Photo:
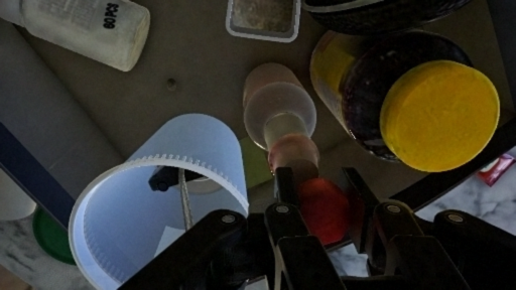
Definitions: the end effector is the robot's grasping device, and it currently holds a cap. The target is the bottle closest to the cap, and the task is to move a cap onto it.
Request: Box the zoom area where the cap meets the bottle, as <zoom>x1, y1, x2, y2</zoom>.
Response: <zoom>260, 140, 370, 250</zoom>
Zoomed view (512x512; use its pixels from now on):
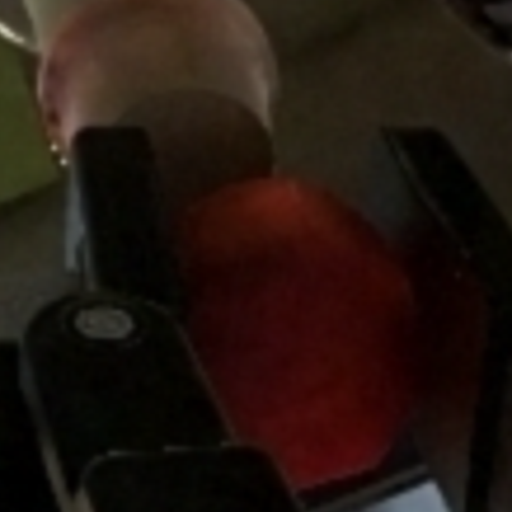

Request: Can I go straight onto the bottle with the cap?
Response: Not yet. Swing the cap's back end 5° away from the camera, pivoting on its leading end. Move the cap 3.0 mm left and 9.9 mm towards the camera. Then slide it straight on.

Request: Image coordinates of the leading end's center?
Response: [263, 297]

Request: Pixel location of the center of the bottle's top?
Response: [186, 171]

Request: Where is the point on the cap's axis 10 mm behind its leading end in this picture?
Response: [283, 346]

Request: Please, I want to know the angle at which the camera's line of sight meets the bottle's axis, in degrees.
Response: 28°

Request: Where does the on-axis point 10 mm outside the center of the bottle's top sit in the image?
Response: [202, 219]

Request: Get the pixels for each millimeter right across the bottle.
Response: 10.1

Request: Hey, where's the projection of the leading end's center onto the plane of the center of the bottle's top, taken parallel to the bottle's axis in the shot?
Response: [243, 243]

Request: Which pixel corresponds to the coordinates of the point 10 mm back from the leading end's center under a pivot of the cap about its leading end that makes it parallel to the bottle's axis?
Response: [284, 355]

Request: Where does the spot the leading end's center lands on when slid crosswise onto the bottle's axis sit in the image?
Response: [202, 221]
